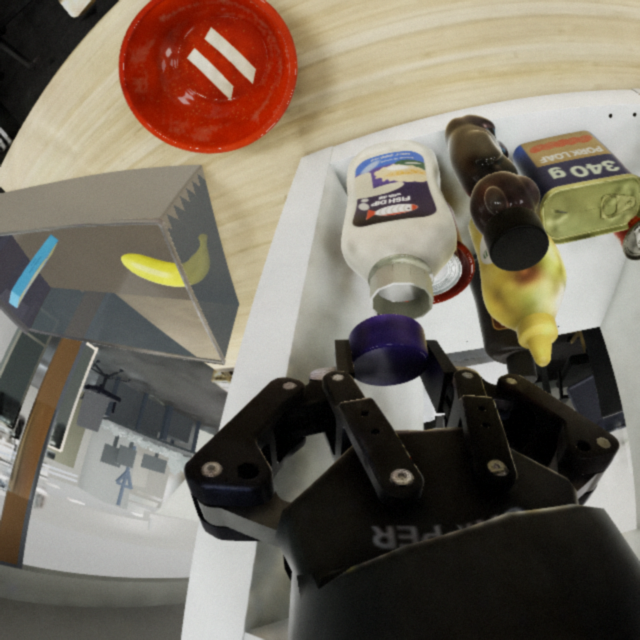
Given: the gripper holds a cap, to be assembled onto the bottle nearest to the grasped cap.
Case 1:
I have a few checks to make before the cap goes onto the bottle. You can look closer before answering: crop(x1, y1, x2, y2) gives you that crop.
crop(300, 240, 480, 420)
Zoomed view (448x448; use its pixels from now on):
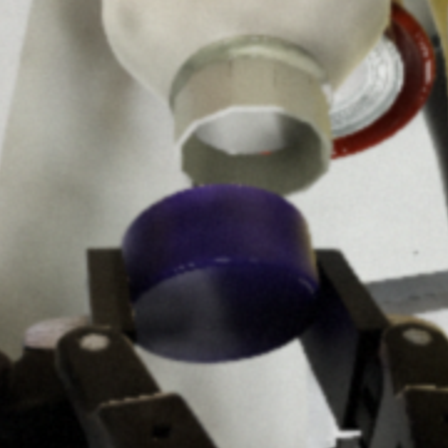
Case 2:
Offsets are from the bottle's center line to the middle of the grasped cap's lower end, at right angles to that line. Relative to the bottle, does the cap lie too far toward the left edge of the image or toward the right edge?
It lies too far toward the left edge.
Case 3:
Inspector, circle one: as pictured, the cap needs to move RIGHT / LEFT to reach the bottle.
Right
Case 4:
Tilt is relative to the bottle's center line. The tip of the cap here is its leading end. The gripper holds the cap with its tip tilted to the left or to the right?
The tip is tilted to the left.
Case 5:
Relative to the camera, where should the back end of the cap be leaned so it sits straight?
Away from the camera
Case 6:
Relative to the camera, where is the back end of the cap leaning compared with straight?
Toward the camera
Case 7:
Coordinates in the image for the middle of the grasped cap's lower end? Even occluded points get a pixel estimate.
(213, 245)
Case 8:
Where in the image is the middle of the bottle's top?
(253, 158)
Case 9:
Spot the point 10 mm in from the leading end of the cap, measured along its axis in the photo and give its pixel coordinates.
(218, 286)
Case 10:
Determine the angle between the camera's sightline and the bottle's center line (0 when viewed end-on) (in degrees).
53
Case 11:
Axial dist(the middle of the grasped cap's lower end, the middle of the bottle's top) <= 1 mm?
No
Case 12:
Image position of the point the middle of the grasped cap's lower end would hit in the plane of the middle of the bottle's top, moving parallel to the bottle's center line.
(213, 159)
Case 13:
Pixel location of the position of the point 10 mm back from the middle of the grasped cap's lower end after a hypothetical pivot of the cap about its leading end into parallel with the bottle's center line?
(213, 287)
